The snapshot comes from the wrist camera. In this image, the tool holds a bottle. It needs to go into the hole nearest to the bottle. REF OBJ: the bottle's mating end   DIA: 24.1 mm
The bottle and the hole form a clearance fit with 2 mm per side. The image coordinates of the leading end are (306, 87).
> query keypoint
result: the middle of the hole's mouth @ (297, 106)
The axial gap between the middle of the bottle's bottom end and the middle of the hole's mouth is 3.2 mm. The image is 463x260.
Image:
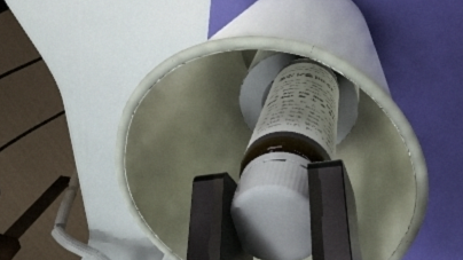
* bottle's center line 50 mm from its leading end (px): (289, 157)
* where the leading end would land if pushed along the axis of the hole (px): (307, 83)
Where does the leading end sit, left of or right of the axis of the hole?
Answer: right
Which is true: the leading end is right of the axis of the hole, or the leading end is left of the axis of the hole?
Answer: right
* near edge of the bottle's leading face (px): (313, 58)
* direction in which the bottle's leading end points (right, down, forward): [0.19, -0.42, 0.89]
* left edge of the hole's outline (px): (261, 98)
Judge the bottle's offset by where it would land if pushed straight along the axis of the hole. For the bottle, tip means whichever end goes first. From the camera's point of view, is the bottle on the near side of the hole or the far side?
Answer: The near side.
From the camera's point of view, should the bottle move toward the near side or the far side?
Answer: Toward the far side.
